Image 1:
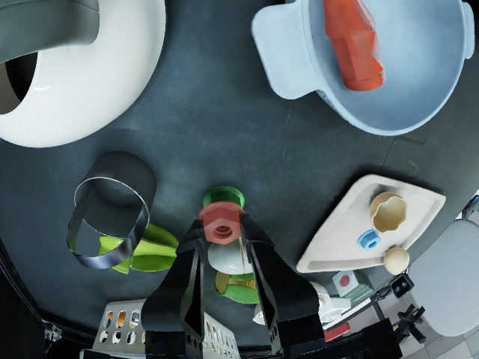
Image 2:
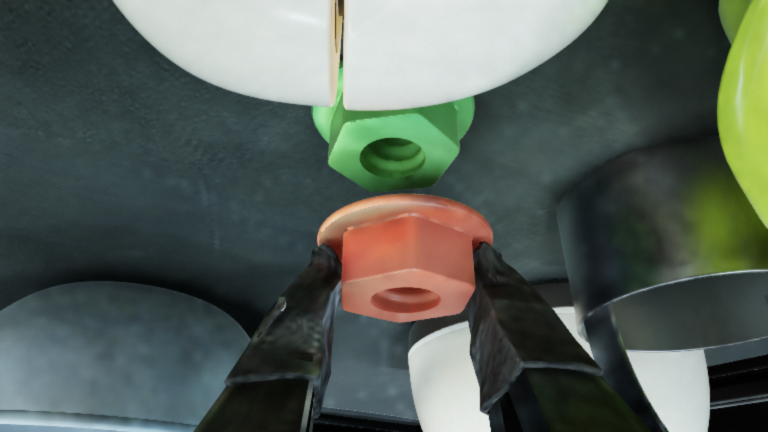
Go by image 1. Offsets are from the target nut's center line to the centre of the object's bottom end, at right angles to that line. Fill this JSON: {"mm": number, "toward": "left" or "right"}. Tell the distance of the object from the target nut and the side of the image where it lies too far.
{"mm": 3.2, "toward": "left"}
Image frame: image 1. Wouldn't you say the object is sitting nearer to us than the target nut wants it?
Yes
